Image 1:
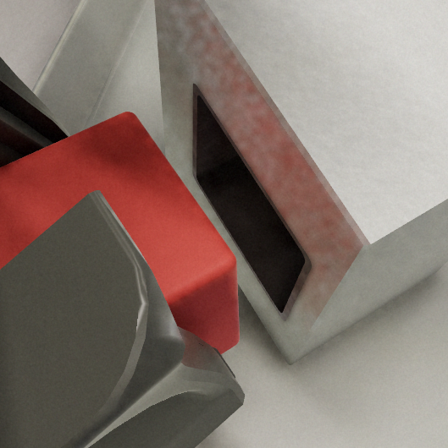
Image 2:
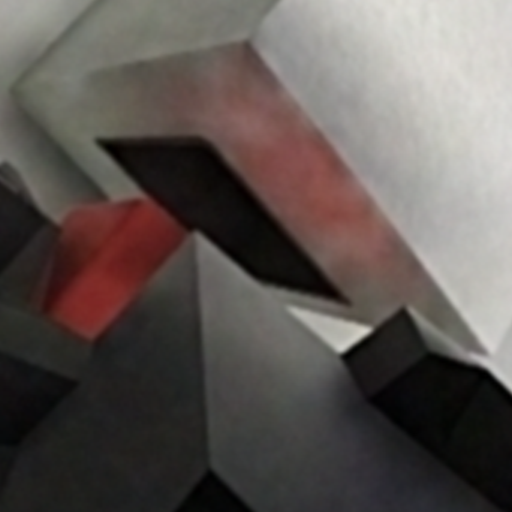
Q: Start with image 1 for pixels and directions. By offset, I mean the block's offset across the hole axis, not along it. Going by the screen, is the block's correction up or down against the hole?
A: The correction is down on the screen.
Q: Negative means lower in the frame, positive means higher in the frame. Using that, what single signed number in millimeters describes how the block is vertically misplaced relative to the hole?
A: +1.5 mm
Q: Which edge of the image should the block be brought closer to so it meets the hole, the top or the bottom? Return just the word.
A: bottom
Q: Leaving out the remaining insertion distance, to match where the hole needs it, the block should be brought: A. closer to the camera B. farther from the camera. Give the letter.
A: B
